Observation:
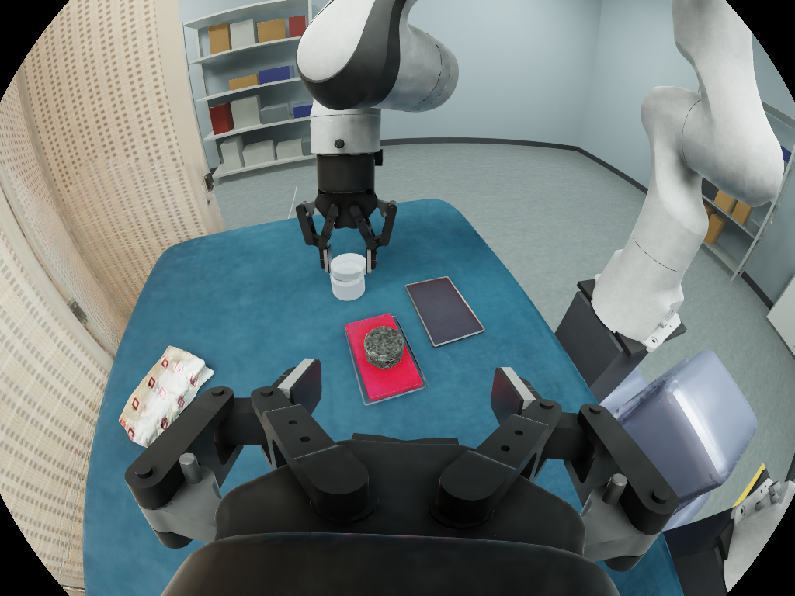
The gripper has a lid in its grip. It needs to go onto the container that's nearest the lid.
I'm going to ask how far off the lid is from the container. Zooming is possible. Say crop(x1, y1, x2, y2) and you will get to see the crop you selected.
crop(290, 210, 390, 310)
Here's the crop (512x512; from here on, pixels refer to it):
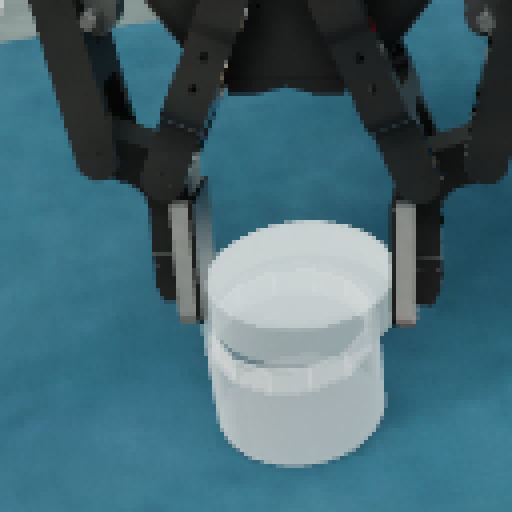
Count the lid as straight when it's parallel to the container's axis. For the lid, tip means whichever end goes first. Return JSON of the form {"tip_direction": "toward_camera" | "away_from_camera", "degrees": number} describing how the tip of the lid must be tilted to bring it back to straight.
{"tip_direction": "away_from_camera", "degrees": 2}
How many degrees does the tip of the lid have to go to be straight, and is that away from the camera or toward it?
2°, away from the camera
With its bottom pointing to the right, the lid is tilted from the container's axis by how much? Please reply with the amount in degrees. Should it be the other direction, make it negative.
-2
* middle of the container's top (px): [290, 319]
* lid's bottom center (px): [303, 306]
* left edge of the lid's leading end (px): [210, 316]
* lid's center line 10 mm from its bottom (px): [301, 278]
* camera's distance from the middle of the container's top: 45.9 cm
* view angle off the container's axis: 51 degrees
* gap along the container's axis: 4.8 mm
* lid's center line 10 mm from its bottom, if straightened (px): [300, 279]
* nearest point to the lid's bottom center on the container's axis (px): [288, 306]
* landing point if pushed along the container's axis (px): [305, 319]
